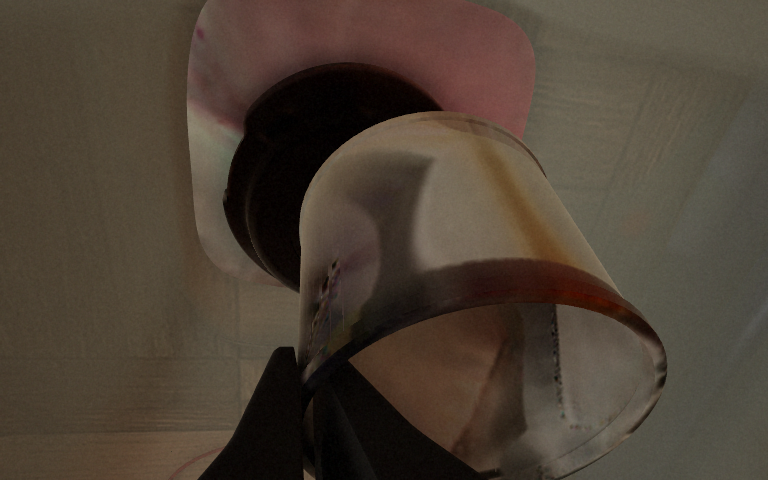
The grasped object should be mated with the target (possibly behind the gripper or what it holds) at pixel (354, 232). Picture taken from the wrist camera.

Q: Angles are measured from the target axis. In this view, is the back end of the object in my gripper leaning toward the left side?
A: Yes
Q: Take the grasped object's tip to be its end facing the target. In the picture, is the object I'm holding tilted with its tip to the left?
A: No
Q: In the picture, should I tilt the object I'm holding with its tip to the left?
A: Yes
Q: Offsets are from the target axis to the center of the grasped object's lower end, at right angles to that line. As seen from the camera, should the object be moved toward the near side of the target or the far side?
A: far
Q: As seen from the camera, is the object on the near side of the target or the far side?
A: near
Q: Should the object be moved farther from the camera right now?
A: Yes
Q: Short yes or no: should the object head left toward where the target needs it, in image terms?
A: Yes
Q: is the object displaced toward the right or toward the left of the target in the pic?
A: toward the right
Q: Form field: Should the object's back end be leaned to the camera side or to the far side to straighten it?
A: The back end should be leaned 6° to the camera side.
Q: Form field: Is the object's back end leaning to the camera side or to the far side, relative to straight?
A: The back end leans 6° to the far side.
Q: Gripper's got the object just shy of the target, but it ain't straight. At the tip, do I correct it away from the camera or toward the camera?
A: Away
